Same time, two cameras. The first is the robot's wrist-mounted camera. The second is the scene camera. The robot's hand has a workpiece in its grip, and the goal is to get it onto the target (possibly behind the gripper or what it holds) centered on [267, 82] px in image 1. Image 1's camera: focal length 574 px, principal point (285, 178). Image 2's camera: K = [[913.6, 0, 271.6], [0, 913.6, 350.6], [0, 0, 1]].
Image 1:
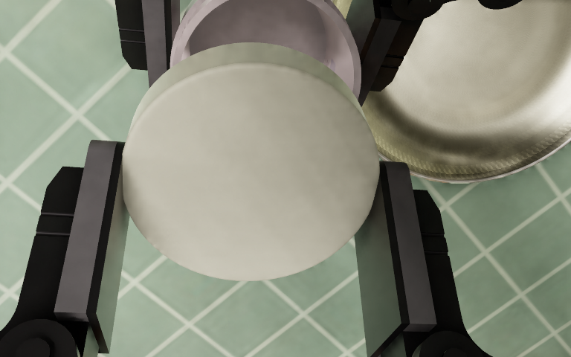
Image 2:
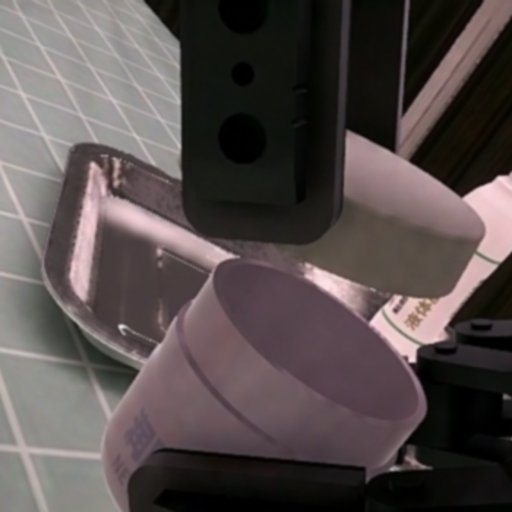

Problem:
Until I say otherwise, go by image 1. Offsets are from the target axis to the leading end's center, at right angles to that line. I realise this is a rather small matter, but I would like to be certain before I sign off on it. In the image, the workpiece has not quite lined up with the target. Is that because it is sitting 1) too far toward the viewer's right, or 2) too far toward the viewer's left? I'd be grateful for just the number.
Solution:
2

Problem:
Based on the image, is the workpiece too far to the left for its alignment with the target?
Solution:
Yes

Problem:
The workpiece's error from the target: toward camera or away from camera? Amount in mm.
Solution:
Away from camera, 11 mm.

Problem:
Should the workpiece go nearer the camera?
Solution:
Yes

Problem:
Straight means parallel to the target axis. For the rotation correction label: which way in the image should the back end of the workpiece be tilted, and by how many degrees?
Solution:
Right, 2°

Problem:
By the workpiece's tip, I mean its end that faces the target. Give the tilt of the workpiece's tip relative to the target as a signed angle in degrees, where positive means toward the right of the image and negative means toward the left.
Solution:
+2°

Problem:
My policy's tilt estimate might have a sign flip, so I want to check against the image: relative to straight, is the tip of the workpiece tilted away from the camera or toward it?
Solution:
The tip is tilted toward the camera.

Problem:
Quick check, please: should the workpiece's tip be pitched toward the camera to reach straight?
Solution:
No
